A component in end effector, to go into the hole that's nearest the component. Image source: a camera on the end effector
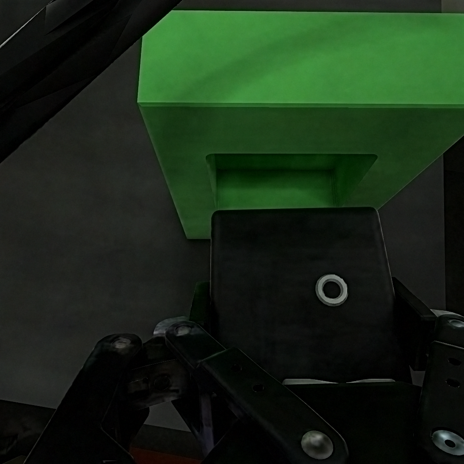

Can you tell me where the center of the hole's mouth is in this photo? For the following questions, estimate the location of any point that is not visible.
(283, 188)
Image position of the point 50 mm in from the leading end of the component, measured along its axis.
(296, 335)
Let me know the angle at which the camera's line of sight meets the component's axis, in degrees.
67 degrees
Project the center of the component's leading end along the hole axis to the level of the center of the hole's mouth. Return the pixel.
(285, 195)
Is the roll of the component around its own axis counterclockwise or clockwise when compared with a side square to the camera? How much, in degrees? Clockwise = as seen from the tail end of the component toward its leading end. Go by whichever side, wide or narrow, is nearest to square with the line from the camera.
clockwise, 10 degrees
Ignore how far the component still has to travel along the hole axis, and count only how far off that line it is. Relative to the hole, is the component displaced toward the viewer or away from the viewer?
Away from the viewer
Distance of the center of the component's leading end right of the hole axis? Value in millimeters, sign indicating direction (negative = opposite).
0.6
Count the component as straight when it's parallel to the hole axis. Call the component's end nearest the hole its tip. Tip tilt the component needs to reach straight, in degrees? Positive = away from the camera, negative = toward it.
-7°
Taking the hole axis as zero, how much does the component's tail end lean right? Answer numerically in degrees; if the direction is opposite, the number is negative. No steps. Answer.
2
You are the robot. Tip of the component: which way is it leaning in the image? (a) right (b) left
b
